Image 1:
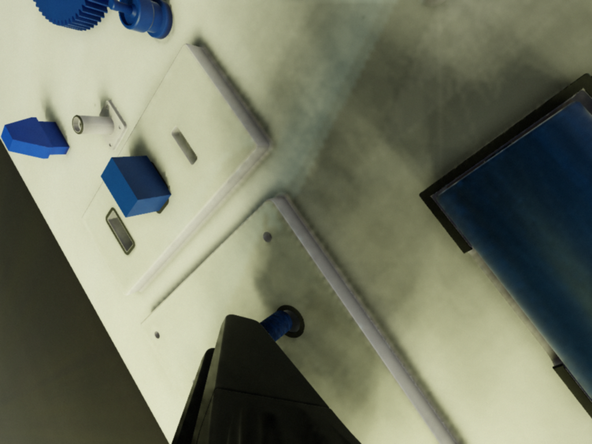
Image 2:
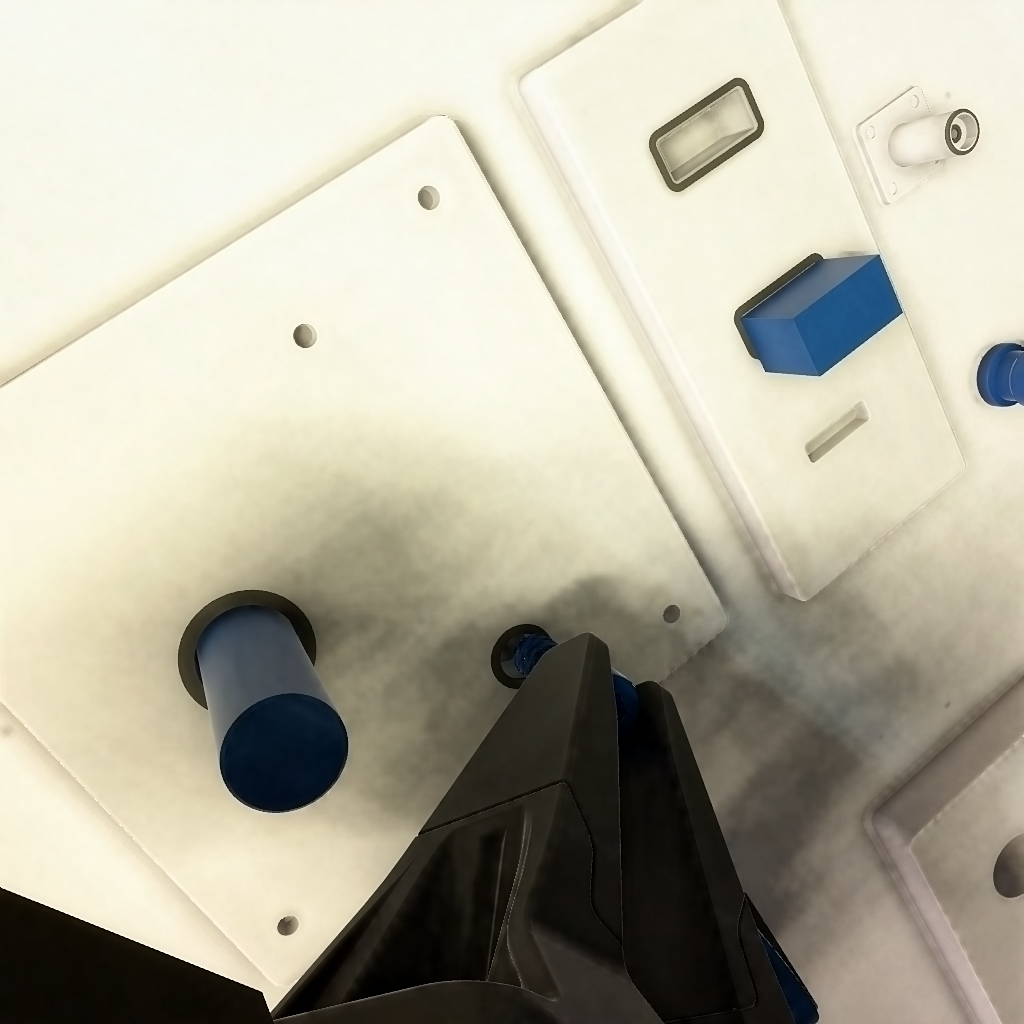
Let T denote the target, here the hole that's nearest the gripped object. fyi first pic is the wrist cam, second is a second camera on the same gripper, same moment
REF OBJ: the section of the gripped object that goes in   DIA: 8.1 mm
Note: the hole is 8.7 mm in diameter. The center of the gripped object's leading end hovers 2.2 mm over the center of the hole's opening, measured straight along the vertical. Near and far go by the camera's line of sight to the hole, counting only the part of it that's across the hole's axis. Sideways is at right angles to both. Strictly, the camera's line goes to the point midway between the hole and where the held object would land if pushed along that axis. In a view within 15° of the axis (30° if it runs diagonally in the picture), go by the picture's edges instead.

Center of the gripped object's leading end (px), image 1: (282, 320)
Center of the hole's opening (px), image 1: (289, 321)
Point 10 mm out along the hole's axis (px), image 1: (273, 333)
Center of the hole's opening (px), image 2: (522, 656)
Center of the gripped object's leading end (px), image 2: (533, 653)
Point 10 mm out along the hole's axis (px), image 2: (544, 675)
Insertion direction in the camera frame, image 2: [-0.37, -0.18, 0.91]
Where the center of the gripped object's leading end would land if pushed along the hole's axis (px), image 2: (528, 649)
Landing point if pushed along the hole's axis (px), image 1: (286, 318)
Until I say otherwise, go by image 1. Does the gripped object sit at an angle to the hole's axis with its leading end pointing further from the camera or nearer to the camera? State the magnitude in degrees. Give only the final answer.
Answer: 0.8 deg further
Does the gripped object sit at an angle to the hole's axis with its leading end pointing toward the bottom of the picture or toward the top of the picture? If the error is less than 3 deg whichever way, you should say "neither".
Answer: neither
